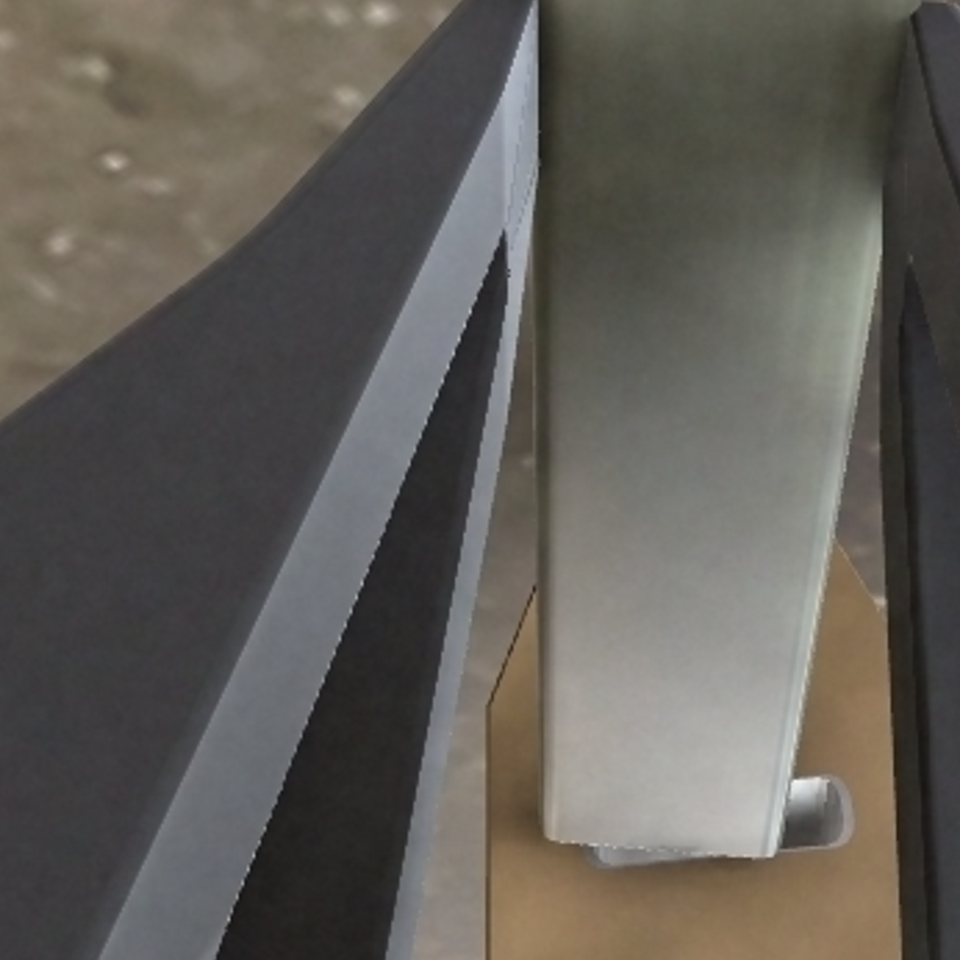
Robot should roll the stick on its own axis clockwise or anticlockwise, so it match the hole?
anticlockwise
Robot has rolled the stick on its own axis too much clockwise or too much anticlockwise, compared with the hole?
clockwise
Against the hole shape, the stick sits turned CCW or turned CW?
CW
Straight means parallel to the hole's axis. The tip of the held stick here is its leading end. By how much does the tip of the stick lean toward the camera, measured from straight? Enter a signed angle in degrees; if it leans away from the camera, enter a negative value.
-4°
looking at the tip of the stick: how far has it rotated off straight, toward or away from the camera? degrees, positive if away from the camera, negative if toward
+4°
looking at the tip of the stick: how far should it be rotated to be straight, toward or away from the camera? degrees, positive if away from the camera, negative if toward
-4°
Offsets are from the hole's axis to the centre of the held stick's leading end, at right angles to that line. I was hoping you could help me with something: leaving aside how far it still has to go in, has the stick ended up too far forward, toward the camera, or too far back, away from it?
forward
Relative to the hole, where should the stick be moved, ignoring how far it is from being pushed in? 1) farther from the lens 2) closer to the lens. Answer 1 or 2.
1
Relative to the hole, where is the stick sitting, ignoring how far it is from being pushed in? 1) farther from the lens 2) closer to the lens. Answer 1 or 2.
2
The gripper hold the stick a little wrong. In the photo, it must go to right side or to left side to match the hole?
Right side
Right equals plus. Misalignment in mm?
-5.4 mm
